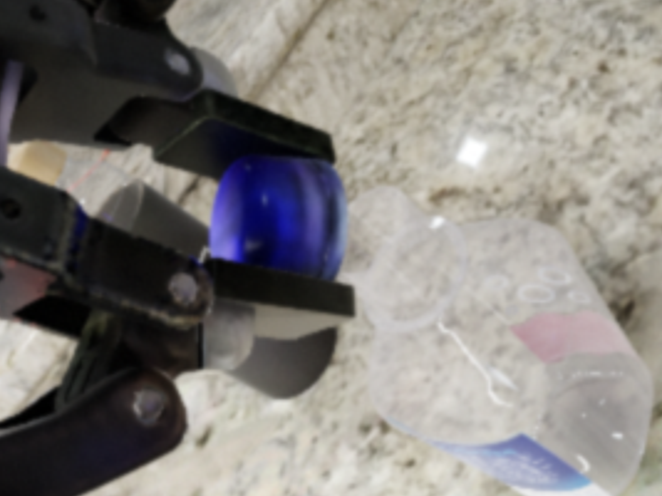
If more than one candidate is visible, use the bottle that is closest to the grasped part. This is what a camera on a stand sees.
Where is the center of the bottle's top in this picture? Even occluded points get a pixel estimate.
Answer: (364, 231)

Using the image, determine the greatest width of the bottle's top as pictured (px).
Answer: 109

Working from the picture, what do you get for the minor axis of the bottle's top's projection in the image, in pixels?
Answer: 66

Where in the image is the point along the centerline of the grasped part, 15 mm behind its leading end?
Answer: (250, 225)

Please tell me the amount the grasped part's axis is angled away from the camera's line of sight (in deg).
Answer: 63

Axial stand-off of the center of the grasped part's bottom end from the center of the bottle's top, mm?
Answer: 12.8 mm

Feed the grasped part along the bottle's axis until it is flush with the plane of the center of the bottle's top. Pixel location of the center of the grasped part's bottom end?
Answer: (349, 257)

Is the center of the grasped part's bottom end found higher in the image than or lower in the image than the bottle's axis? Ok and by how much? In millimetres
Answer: 6.9 mm lower

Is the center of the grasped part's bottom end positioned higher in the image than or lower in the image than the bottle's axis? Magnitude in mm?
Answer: 6.9 mm lower

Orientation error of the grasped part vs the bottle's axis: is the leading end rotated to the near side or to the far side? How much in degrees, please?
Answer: 2 degrees to the near side
